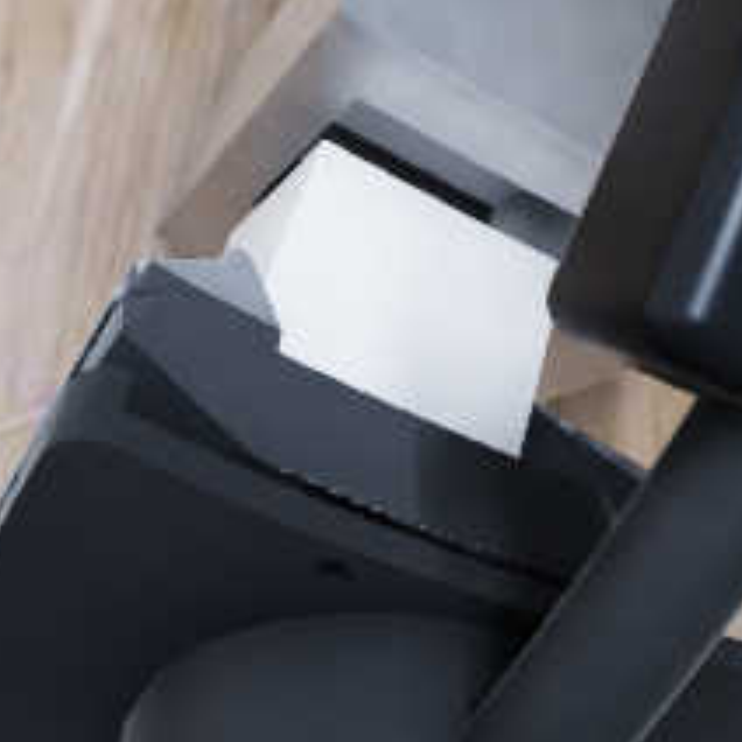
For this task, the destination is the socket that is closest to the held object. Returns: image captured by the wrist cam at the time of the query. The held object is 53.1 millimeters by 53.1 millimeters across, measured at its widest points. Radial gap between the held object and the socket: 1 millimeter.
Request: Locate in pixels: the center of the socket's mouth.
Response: (418,220)
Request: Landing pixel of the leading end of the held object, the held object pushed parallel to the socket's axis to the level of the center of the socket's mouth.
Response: (393,232)
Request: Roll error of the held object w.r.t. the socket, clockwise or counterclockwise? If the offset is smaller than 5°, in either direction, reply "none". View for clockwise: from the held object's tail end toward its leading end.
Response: none
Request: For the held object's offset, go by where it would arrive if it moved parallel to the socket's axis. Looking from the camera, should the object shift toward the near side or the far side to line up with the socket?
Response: Near side
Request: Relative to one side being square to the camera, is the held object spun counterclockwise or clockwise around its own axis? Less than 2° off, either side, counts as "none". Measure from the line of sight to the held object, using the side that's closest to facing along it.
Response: clockwise
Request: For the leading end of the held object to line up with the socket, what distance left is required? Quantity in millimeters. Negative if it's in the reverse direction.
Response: -4.1
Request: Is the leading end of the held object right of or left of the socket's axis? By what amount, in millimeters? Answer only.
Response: left, 4.1 mm
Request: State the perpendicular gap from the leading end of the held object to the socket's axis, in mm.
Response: 9.2 mm
